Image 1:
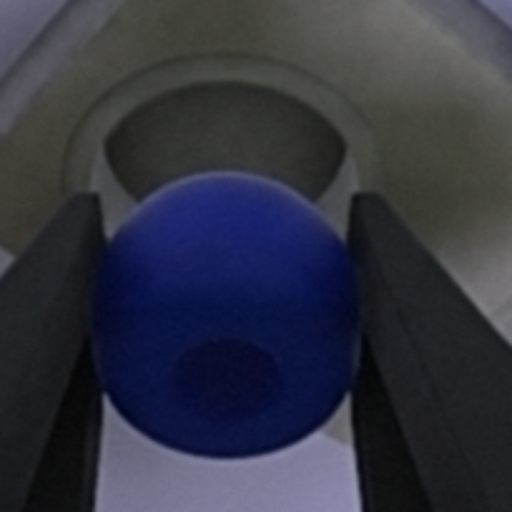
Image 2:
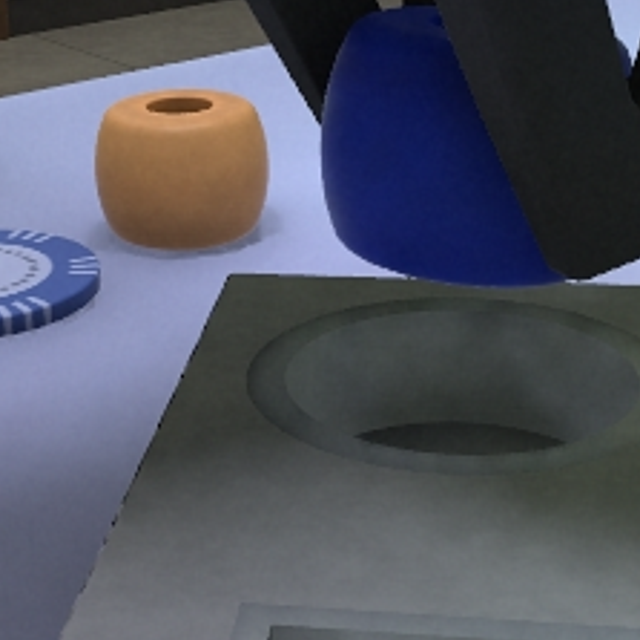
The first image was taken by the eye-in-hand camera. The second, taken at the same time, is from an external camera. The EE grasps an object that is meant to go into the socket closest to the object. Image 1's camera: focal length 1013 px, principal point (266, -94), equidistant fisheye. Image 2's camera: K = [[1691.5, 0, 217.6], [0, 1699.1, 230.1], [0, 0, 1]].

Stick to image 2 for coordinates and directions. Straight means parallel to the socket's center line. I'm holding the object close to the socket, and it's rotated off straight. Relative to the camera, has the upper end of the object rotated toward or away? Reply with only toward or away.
away
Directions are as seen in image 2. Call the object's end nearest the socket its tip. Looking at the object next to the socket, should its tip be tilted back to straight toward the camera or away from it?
Its tip should be tilted back away from the camera.
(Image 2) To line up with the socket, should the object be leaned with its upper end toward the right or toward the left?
Its upper end should be leaned toward the left.
